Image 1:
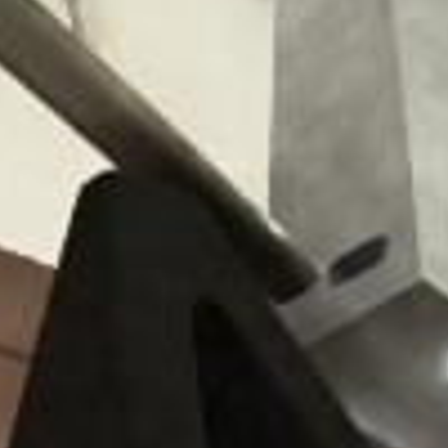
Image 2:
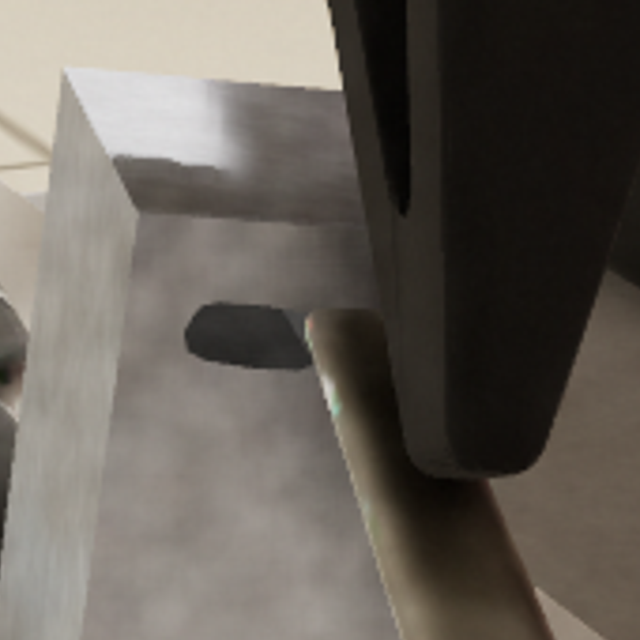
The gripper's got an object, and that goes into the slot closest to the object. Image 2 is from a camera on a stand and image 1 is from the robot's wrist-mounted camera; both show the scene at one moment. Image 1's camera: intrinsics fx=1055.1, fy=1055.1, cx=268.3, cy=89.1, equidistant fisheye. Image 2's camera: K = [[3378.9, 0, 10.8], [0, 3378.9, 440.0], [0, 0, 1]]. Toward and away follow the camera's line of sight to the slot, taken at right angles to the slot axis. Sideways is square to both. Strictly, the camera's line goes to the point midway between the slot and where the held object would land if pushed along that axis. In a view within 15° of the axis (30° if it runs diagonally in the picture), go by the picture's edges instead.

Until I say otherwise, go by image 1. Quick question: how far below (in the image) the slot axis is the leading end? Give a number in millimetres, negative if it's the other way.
6
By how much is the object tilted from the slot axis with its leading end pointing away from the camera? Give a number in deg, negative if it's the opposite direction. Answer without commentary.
-14
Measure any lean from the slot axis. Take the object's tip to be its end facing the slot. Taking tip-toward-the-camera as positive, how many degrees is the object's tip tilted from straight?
14 degrees
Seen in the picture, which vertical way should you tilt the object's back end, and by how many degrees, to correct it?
Down, 6°
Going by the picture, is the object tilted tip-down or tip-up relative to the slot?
tip-down
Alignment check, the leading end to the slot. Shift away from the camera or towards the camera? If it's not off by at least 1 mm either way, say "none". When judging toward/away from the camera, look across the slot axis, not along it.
Towards
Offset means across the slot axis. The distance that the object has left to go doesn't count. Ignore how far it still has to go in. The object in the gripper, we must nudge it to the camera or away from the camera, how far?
To the camera, 2 mm.
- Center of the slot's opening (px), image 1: (357, 261)
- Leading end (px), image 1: (305, 292)
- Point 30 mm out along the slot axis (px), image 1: (154, 117)
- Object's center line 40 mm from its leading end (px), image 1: (32, 57)
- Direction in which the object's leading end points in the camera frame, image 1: [0.73, 0.66, 0.20]
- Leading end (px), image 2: (360, 319)
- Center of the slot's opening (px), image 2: (255, 336)
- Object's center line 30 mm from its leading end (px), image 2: (482, 614)
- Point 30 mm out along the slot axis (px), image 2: (354, 515)
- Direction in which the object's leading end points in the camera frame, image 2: [-0.15, -0.59, 0.80]
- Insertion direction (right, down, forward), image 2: [-0.12, -0.36, 0.92]
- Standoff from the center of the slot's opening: 2 mm
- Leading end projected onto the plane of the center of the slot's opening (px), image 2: (352, 307)
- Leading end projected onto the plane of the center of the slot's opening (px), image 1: (318, 301)
